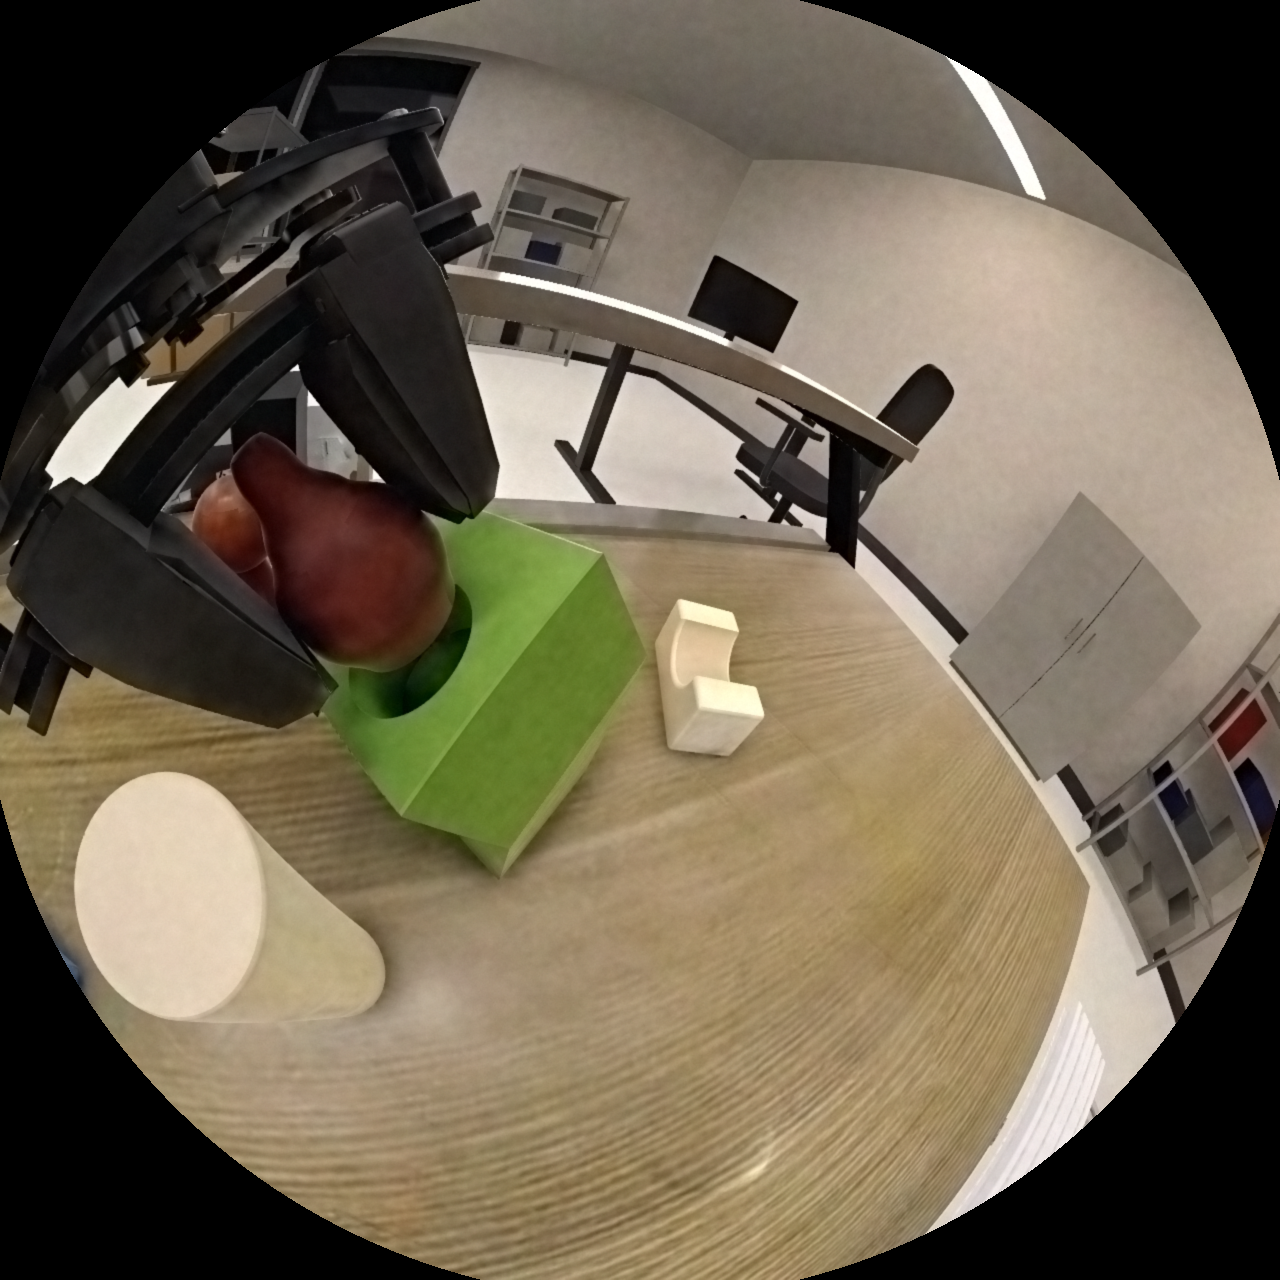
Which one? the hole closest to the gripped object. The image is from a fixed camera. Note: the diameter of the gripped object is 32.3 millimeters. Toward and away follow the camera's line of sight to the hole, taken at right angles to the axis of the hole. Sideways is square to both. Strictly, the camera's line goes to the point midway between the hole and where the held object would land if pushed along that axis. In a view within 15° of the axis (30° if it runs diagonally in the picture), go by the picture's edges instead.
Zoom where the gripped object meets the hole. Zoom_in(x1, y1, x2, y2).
zoom_in(60, 370, 530, 840)
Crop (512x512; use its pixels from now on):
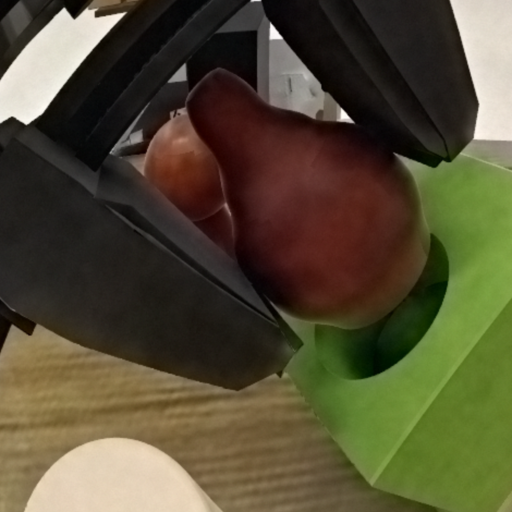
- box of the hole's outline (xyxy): [314, 228, 448, 379]
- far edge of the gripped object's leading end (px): (347, 243)
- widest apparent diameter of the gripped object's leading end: 142 px
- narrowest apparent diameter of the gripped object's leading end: 81 px
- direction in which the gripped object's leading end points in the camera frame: [0.24, 0.51, 0.83]
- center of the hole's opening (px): (376, 298)
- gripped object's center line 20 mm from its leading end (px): (302, 197)
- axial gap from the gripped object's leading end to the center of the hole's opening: 5.4 mm
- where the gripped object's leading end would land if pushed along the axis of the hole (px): (390, 283)
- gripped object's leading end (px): (373, 267)
